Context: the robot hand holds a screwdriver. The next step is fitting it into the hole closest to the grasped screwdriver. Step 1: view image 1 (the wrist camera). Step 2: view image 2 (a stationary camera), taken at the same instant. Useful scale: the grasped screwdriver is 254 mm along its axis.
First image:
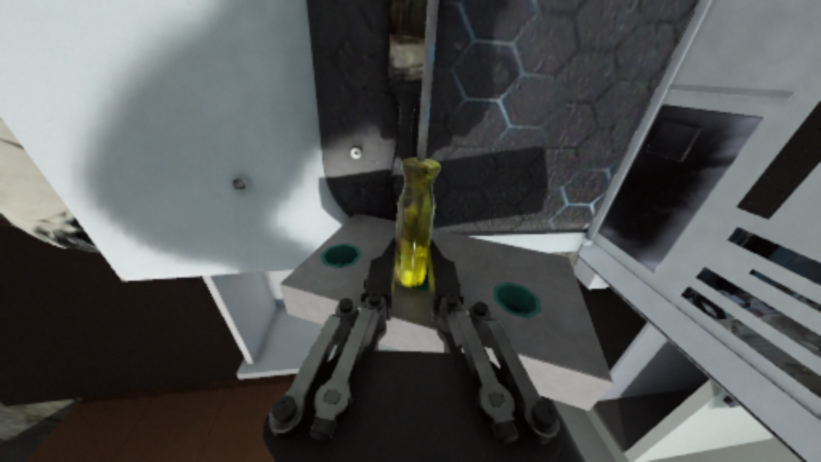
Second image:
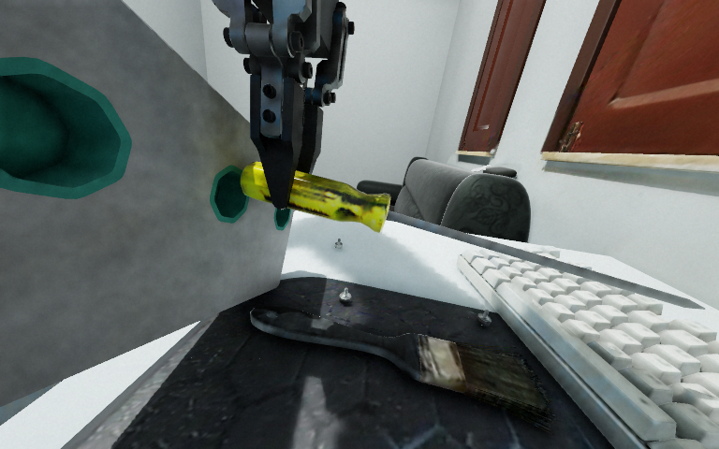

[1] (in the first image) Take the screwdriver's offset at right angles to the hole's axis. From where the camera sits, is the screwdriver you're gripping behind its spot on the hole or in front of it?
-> In front
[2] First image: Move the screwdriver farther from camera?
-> Yes
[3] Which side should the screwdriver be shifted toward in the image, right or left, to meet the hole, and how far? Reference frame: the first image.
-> Right, 9.0 mm
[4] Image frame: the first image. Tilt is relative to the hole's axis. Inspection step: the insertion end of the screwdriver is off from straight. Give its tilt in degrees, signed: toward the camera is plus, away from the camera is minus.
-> 6°
